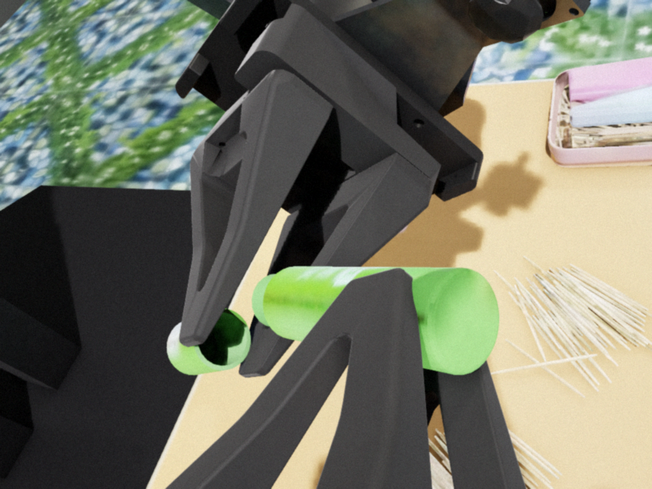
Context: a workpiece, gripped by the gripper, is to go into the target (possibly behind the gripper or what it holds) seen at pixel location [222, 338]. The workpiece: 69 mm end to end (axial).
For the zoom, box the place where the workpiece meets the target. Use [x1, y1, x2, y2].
[160, 230, 350, 420]
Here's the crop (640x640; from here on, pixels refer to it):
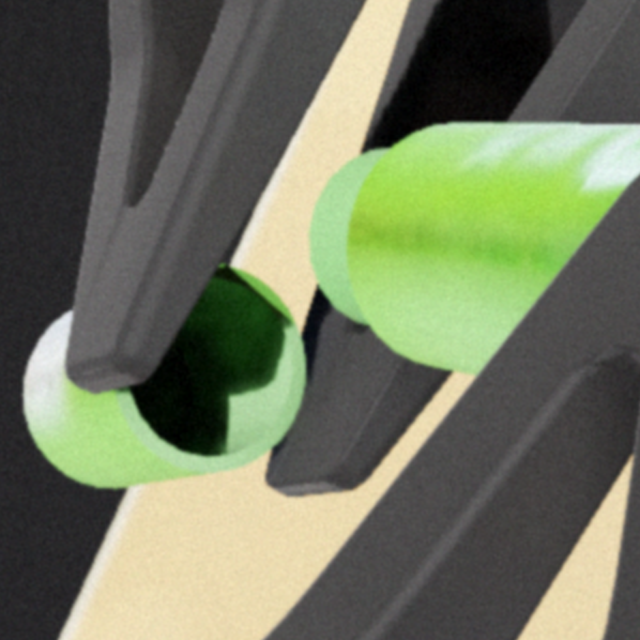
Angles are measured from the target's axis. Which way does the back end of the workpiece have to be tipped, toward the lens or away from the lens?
Away from the lens
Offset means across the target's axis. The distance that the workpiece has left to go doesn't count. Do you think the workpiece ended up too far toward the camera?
No
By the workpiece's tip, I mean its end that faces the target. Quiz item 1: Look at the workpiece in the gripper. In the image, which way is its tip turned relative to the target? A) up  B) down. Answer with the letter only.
A
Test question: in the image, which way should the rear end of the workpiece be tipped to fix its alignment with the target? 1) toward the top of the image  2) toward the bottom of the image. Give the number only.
1
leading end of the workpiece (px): [388, 237]
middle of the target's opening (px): [211, 366]
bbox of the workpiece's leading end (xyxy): [308, 148, 464, 326]
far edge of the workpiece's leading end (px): [463, 216]
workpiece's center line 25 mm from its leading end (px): [561, 255]
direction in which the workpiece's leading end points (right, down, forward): [-0.57, 0.03, 0.82]
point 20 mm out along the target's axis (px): [311, 338]
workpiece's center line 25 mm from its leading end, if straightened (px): [557, 179]
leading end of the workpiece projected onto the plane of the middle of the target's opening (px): [255, 283]
